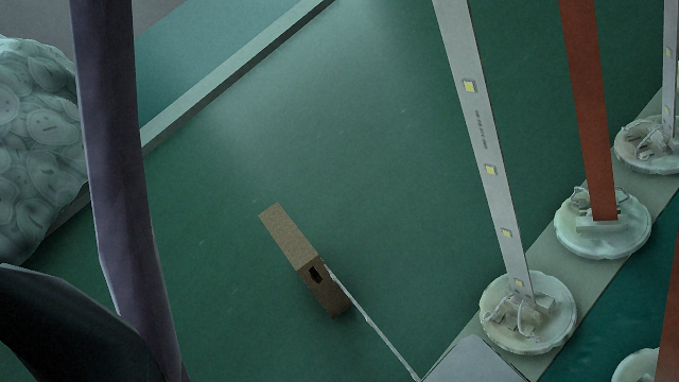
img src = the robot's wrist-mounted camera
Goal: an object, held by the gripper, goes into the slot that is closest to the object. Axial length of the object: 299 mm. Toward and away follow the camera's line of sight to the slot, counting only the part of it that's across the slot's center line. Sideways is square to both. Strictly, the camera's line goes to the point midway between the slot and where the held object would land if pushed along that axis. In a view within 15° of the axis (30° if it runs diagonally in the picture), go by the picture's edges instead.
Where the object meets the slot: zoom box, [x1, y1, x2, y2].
[280, 220, 390, 330]
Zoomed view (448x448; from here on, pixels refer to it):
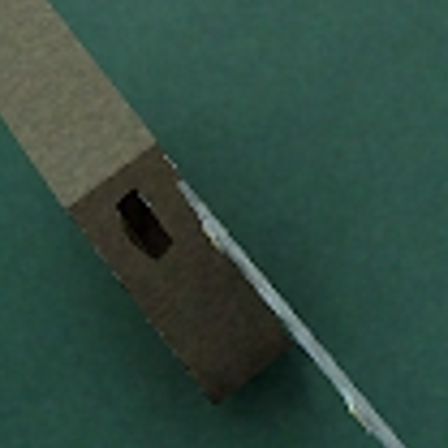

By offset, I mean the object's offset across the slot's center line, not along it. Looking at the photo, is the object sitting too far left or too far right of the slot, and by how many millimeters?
Too far right, 6.9 mm

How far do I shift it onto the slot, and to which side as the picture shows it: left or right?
6.9 mm to the left

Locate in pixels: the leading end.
(194, 203)

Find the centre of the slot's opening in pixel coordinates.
(142, 227)

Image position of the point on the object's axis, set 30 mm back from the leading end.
(314, 360)

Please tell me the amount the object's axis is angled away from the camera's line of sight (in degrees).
47°

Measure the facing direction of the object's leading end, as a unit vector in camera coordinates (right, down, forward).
[-0.46, -0.47, 0.75]

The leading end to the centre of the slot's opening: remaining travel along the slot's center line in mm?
0.2 mm

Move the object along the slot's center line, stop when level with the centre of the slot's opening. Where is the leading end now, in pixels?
(193, 202)
